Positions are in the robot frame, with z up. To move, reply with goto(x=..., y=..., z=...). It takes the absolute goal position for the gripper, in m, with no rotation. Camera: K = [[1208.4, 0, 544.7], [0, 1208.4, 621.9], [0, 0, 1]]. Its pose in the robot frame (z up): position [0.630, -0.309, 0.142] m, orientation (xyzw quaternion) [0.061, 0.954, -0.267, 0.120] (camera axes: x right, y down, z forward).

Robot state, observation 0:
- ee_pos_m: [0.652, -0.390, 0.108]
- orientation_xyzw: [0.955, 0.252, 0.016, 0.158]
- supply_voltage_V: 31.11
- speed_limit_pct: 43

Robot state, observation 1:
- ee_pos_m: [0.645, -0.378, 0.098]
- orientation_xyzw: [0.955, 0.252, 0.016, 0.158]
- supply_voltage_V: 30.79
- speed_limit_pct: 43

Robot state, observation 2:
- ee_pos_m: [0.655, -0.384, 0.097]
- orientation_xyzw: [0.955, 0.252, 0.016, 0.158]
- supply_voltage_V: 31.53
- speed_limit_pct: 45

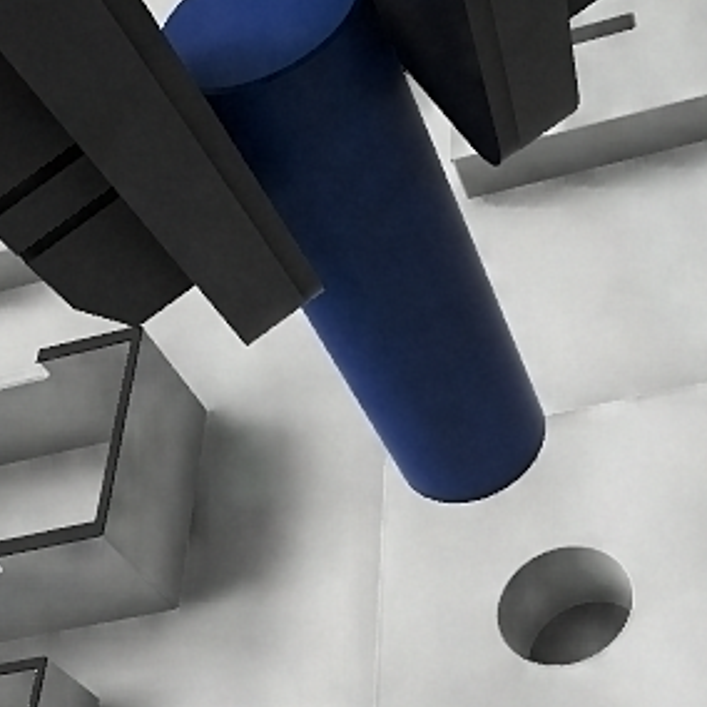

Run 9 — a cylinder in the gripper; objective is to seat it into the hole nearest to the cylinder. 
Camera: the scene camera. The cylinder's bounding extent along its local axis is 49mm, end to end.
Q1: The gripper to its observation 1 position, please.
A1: goto(x=0.645, y=-0.378, z=0.098)
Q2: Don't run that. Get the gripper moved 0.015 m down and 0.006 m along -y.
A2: goto(x=0.655, y=-0.390, z=0.082)
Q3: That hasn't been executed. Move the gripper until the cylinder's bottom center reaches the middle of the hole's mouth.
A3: goto(x=0.653, y=-0.381, z=0.068)
